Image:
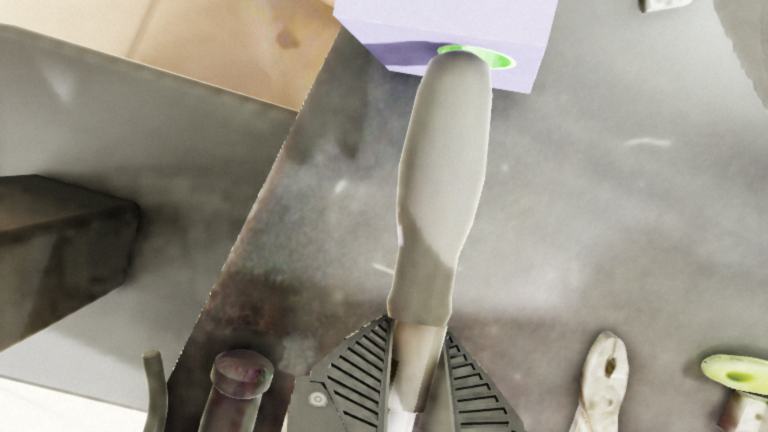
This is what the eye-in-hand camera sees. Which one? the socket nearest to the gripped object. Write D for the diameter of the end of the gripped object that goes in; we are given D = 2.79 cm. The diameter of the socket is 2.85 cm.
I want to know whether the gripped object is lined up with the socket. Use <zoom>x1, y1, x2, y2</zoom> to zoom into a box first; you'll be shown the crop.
<zoom>290, 0, 660, 370</zoom>
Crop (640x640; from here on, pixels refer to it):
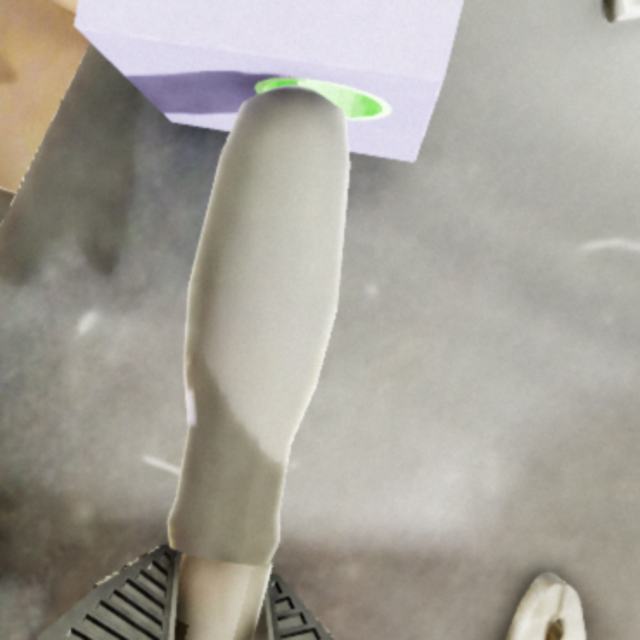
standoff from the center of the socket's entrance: 2.2 mm
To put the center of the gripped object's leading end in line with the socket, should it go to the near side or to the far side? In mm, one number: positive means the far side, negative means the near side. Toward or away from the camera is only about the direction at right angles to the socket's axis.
6.2
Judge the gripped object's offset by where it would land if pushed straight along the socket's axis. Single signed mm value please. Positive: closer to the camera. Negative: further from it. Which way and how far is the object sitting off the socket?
6.2
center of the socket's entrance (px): (322, 100)
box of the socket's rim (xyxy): [263, 81, 382, 117]
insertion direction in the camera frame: [0.21, -0.97, -0.13]
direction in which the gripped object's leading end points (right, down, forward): [0.21, -0.97, 0.10]
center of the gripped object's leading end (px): (297, 98)
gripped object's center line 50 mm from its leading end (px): (255, 306)
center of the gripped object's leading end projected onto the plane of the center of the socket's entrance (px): (300, 89)
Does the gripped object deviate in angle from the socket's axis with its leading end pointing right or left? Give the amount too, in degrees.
left, 1.4°
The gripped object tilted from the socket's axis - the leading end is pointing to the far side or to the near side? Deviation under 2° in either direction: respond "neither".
far side
